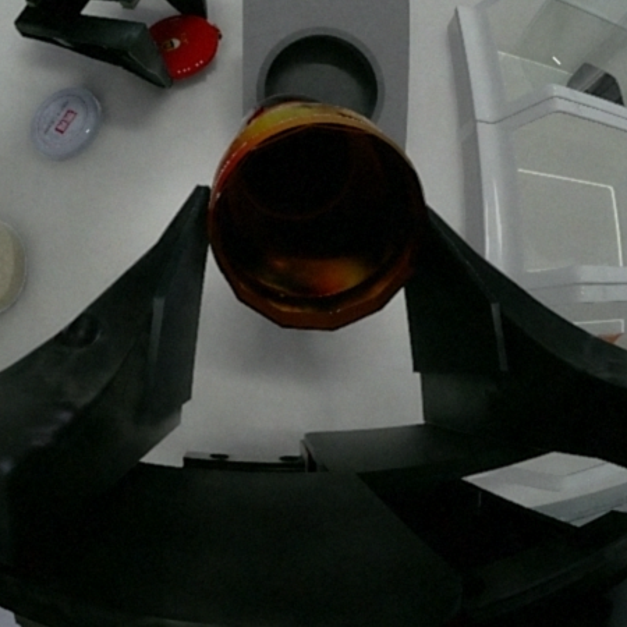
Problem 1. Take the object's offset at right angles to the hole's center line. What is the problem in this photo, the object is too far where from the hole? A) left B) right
A

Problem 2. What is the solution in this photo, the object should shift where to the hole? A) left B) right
B

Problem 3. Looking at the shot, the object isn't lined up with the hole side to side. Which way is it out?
Left

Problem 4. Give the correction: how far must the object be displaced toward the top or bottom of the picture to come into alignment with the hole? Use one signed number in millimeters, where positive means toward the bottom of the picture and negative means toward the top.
-33.8 mm

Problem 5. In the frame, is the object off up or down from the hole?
down

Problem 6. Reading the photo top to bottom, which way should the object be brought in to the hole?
Toward the top
